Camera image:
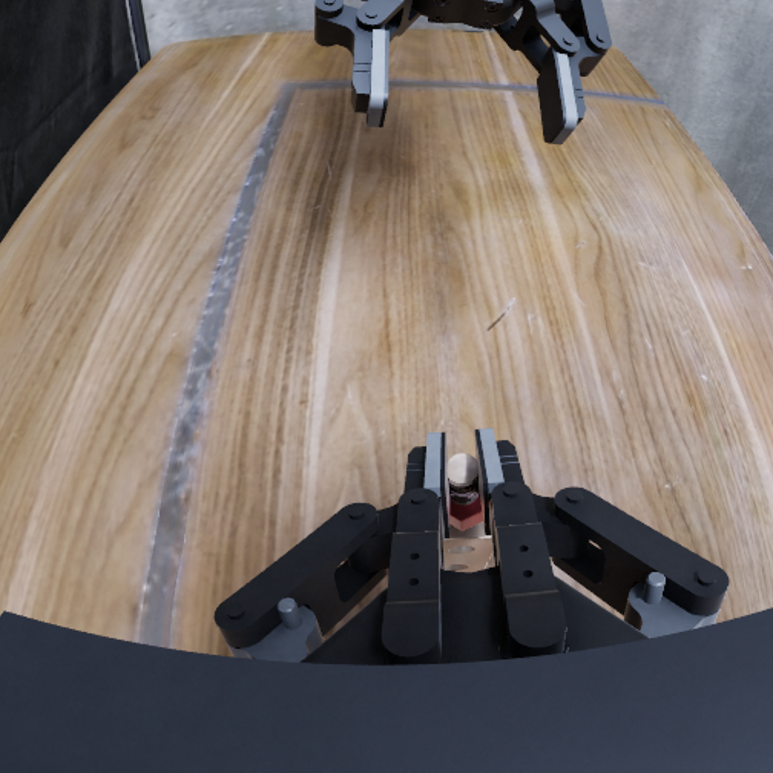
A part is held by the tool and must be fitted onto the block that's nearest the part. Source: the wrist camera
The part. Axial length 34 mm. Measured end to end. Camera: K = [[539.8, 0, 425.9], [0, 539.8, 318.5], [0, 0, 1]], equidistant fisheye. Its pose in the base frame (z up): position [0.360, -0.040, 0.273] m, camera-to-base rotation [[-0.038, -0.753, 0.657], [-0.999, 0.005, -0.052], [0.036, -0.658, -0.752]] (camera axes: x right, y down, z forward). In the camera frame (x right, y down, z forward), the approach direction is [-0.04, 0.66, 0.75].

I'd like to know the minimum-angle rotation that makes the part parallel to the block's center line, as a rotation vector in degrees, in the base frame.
[7, -1, 0]
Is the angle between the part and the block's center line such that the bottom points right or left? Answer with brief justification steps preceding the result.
Bottom at [464, 502]
30 mm back along its center line: [462, 471]
If it were straight, that would be at [472, 472]
The difference has a component of 9.9 px left
At about 2.77 px/mm, that's 9.9 / 2.77 = 3.6 mm
Its rear end leans asin(3.6 / 30) = 7° that way, so its bottom points right
Answer: Right
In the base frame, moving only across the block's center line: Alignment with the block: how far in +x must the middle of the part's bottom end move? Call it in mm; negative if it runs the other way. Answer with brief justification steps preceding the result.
Move right ≈ -0.3 mm, along [-0.30, -0.95, 0.00]
Move away from the camera ≈ 0.4 mm, along [0.95, -0.30, 0.00]
x: -0.3 × -0.3 + 0.4 × 0.95 = 0.5 mm
Answer: 0.5
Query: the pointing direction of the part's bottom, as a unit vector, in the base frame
[-0.02, -0.12, -0.99]
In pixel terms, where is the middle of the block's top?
[462, 505]
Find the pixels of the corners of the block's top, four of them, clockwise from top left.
[425, 473], [494, 471], [501, 537], [427, 540]
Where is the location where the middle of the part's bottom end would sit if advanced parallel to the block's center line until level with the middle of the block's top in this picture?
[463, 506]
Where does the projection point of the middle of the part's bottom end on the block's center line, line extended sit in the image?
[463, 501]
